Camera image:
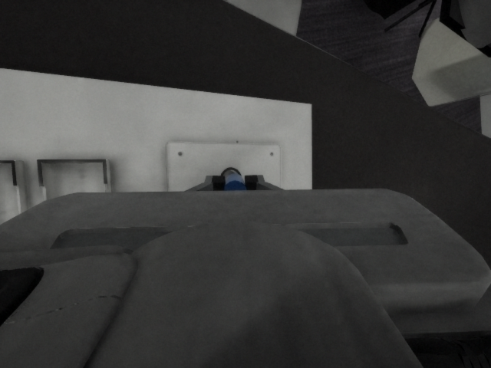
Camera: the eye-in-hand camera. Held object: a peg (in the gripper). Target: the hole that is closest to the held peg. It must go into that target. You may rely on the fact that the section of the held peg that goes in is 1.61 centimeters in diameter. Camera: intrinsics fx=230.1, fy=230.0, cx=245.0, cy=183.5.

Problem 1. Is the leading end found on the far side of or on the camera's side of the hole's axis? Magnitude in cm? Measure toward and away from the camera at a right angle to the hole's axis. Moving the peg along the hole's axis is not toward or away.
Far side, 0.03 cm

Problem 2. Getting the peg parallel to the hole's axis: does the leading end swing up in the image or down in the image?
Down

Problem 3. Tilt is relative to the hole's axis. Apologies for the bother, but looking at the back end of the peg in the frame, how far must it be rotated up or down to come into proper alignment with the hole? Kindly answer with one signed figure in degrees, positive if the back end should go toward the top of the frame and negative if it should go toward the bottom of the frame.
+8°

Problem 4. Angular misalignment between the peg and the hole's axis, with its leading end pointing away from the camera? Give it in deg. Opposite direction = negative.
+21

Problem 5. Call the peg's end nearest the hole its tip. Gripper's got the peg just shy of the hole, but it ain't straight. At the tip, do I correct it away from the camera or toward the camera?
Toward

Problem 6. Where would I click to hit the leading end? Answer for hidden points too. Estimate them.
(234, 182)

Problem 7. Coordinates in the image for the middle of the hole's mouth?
(231, 179)

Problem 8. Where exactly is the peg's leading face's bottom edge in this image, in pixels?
(233, 190)

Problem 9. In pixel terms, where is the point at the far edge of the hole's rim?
(239, 180)

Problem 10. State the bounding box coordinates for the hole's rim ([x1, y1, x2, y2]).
[222, 169, 239, 188]

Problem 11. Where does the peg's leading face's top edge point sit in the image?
(235, 173)

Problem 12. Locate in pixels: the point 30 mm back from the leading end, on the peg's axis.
(234, 187)

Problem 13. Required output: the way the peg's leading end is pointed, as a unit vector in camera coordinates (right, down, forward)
[-0.05, -0.15, 0.99]

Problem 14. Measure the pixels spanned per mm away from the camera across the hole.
1.0

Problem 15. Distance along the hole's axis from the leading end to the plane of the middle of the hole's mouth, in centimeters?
Hard to tell from this far: roughly 0.00 to 2.10 cm. A closer look would help.

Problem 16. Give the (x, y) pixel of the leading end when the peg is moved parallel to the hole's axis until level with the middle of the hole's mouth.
(231, 181)

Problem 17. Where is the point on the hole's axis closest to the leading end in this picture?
(234, 179)
